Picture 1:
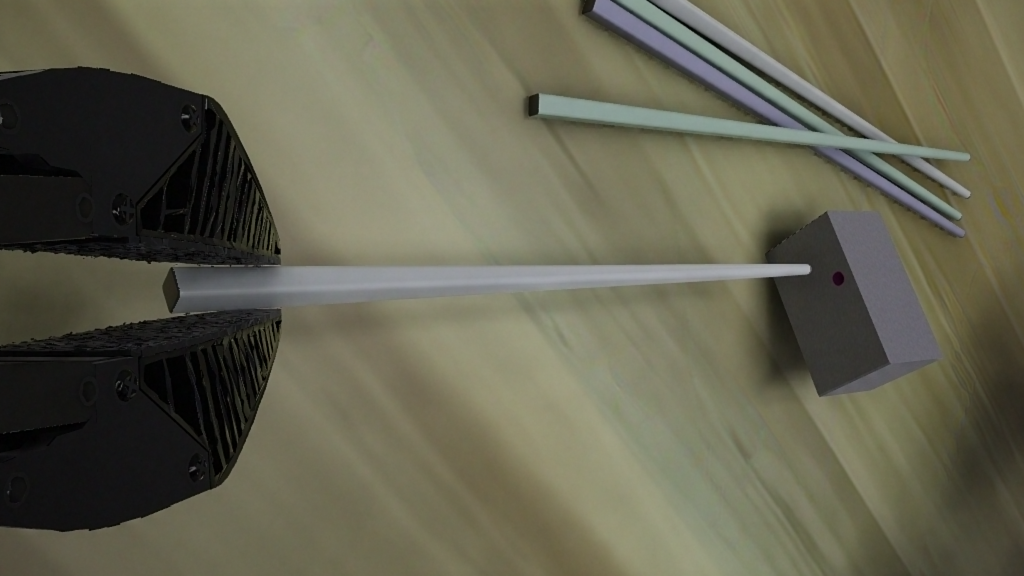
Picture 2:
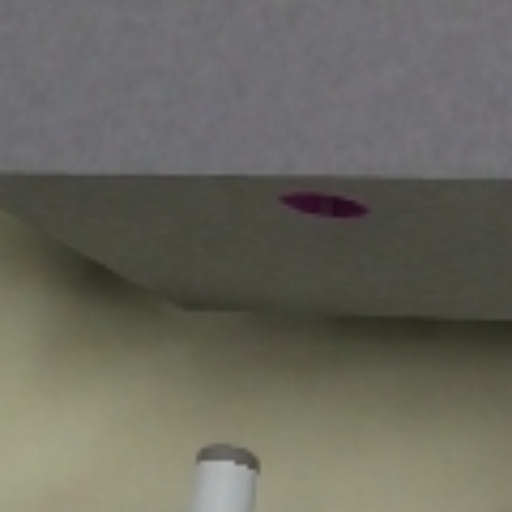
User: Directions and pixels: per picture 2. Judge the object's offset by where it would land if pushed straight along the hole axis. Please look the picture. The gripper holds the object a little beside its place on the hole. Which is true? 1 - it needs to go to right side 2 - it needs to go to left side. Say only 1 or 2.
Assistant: 1
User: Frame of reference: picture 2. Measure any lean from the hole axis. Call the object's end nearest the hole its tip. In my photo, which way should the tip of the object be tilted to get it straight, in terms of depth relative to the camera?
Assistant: Toward the camera
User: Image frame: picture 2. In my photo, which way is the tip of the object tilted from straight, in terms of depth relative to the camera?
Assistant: Away from the camera
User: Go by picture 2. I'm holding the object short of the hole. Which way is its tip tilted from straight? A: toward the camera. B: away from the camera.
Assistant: B
